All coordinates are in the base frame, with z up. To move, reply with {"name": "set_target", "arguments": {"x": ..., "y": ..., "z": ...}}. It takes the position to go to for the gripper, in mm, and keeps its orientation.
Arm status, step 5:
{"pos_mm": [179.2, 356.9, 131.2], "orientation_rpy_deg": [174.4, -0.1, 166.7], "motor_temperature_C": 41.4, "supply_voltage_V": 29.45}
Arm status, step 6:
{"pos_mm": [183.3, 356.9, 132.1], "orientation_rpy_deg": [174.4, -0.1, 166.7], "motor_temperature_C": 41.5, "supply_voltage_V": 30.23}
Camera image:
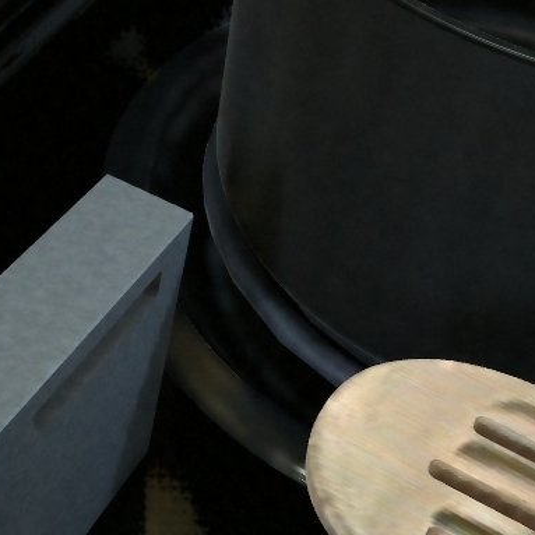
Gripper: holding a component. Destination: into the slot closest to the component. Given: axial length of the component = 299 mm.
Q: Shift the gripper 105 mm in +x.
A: {"name": "set_target", "arguments": {"x": 288.3, "y": 356.9, "z": 132.1}}
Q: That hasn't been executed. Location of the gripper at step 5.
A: [179.2, 356.9, 131.2]
